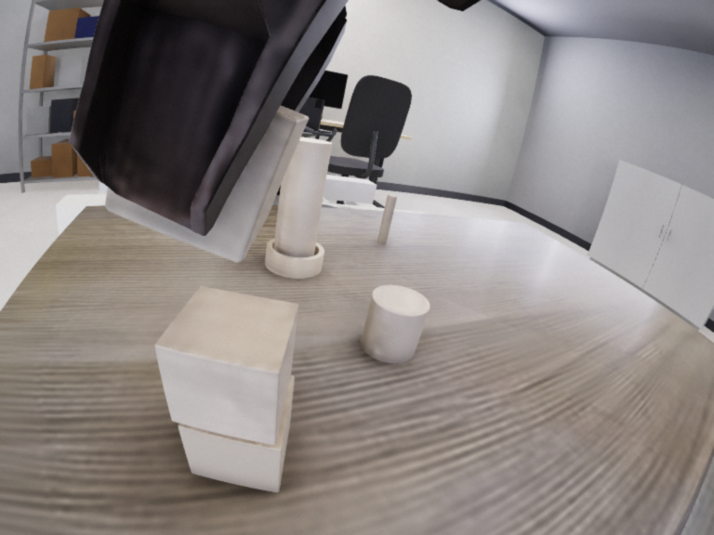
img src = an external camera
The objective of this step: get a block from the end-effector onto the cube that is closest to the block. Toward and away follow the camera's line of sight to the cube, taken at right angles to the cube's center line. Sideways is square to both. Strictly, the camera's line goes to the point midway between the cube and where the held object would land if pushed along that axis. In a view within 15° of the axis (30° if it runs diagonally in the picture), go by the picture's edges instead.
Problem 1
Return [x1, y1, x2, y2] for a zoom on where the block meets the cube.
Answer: [0, 50, 410, 460]
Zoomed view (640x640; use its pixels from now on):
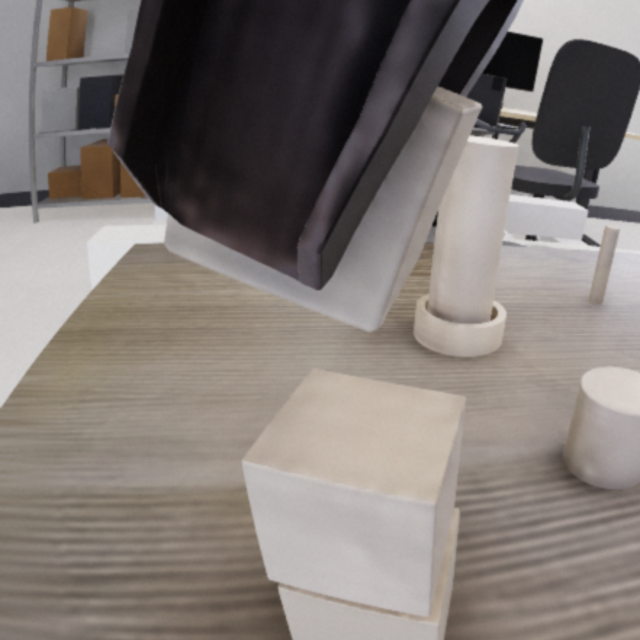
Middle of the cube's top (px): [362, 424]
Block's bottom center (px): [301, 254]
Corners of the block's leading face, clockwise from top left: [156, 249], [255, 198], [418, 261], [375, 338]
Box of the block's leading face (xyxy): [156, 198, 418, 338]
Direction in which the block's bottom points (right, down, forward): [-0.42, 0.83, 0.37]
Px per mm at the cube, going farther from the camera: 3.7

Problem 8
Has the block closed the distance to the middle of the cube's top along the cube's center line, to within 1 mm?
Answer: No
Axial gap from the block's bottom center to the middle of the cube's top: 27.4 mm
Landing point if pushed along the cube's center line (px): [305, 417]

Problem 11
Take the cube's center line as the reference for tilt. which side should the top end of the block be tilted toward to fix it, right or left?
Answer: left

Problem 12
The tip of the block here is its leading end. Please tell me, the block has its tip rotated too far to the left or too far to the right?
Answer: Too far to the left.

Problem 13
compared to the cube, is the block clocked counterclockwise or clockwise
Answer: counterclockwise

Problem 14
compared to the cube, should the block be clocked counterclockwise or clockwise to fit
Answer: clockwise

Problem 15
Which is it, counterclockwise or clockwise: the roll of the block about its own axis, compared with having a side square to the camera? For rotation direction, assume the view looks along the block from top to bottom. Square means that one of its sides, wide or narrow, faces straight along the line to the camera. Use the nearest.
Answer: Clockwise
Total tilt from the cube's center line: 14°
